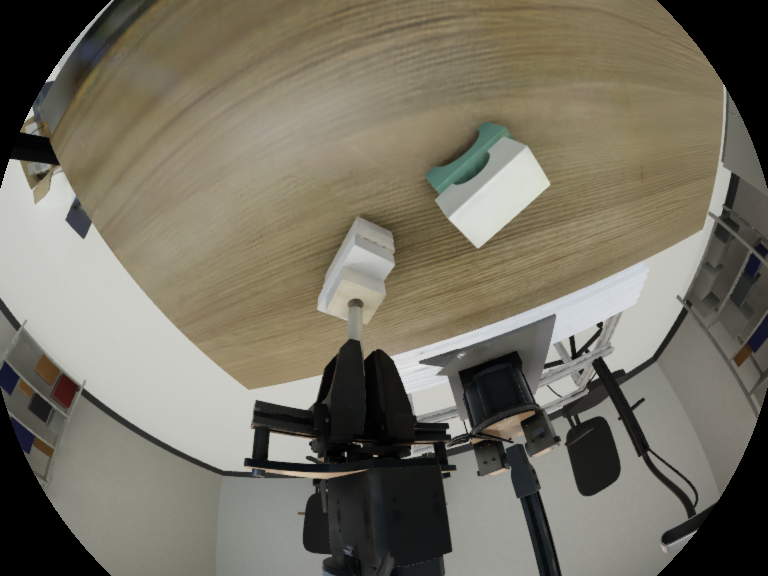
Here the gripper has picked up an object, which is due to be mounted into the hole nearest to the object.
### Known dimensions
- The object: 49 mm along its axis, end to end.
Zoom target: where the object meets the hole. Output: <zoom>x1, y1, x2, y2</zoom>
<zoom>300, 260, 400, 360</zoom>
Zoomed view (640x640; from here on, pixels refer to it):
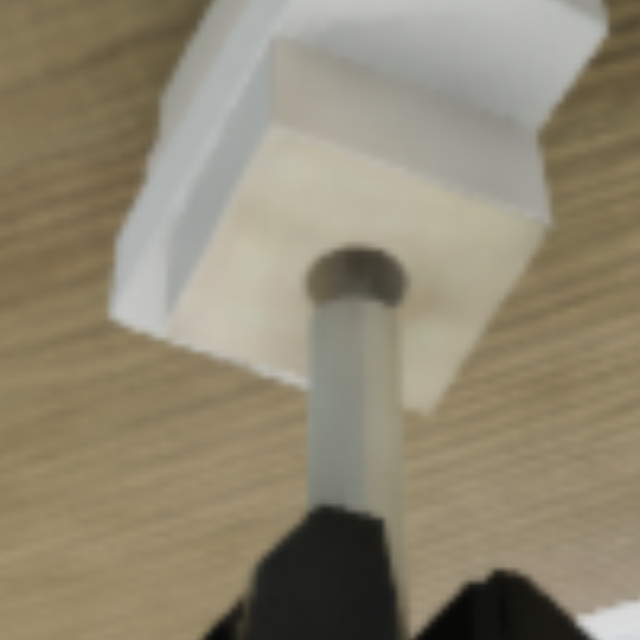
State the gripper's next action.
Tilt the object's tail end 7 degrees towards the camera, pivoting on its leading end. Shift the object 2 mm towards the camera. Then push it straight in.
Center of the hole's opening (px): (356, 285)
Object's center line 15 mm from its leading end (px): (355, 453)
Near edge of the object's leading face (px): (353, 296)
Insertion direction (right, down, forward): [-0.10, -0.63, 0.77]
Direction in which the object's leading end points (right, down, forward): [-0.07, -0.72, 0.69]
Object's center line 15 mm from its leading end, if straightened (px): (358, 441)
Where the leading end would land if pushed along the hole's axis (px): (353, 298)
